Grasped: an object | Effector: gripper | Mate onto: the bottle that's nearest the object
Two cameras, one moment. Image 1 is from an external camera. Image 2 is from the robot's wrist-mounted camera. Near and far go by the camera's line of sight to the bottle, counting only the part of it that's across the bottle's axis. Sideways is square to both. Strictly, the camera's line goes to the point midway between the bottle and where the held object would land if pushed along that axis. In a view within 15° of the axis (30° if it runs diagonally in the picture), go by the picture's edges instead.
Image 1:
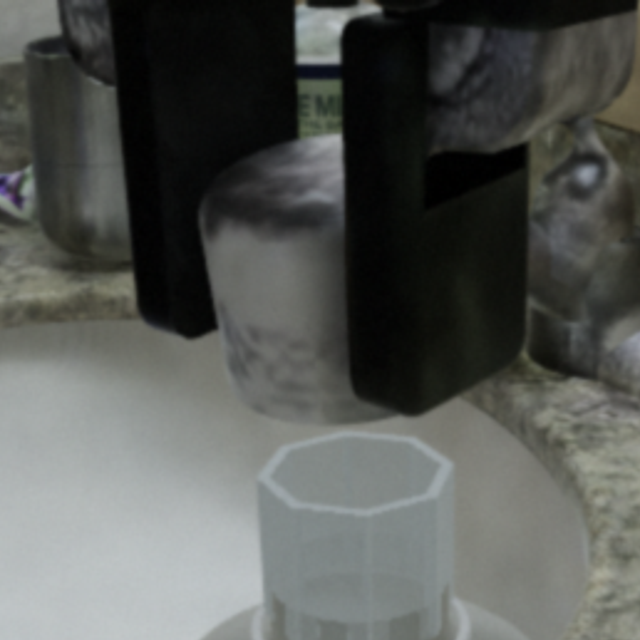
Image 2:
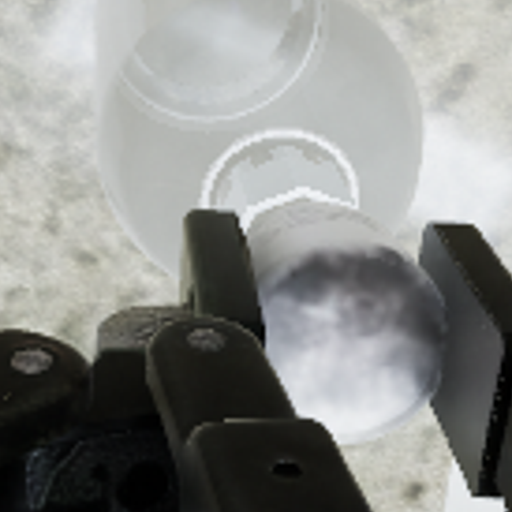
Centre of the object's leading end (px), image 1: [352, 358]
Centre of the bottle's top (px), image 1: [356, 469]
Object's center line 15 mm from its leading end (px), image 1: [336, 237]
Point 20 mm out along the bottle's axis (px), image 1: [351, 309]
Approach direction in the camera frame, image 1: [0.04, 0.89, 0.45]
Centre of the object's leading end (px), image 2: [315, 296]
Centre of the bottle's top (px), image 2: [298, 255]
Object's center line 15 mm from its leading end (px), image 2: [333, 330]
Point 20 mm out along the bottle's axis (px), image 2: [320, 314]
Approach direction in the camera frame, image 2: [0.04, -0.38, 0.93]
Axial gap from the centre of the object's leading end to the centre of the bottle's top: 13.9 mm
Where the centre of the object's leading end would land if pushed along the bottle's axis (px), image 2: [300, 256]
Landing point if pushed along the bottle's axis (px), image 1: [355, 468]
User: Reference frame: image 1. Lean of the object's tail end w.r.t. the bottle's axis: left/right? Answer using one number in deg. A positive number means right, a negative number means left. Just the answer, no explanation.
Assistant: -5
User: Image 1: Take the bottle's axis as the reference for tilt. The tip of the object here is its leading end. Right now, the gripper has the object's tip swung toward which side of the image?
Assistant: Right
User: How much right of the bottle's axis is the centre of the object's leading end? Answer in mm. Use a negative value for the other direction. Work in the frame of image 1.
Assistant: -0.1
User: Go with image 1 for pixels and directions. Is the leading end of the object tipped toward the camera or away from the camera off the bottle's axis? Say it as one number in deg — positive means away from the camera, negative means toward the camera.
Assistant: 7
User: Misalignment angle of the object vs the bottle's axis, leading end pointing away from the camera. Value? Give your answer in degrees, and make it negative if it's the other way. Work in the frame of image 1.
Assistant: 7
